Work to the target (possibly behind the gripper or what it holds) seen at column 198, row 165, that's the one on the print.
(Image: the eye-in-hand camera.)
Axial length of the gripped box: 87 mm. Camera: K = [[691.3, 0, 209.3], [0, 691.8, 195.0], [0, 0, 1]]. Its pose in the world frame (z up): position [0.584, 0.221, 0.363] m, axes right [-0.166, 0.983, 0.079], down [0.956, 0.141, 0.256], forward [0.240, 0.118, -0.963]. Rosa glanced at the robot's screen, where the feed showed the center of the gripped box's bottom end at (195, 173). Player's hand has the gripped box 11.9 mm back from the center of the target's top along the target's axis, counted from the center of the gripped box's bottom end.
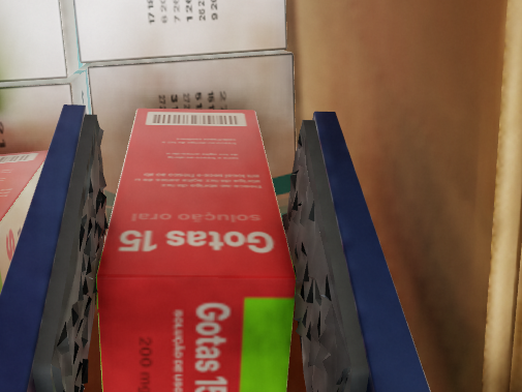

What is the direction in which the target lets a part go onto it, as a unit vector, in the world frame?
[0.00, 0.00, -1.00]
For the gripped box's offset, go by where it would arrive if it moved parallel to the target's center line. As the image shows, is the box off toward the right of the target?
No
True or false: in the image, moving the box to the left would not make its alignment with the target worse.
False
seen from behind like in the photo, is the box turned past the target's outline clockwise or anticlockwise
clockwise
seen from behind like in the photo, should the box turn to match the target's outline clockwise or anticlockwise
anticlockwise
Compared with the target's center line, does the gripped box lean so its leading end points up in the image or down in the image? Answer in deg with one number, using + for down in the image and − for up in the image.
-10.5
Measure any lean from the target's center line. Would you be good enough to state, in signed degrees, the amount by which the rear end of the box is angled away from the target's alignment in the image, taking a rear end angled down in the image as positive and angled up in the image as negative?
+10.5°
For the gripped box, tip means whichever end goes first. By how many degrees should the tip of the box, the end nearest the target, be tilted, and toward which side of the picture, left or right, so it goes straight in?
3.4° to the left
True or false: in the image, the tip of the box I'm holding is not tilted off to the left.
True
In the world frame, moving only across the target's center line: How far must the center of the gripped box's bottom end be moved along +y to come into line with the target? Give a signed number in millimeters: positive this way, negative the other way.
2
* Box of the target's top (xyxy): [85, 51, 299, 273]
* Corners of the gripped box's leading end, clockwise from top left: (136, 107), (255, 109), (249, 233), (139, 232)
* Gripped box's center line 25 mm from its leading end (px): (195, 212)
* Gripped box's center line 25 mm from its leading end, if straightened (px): (201, 195)
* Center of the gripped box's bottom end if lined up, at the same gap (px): (200, 174)
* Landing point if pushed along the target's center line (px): (193, 164)
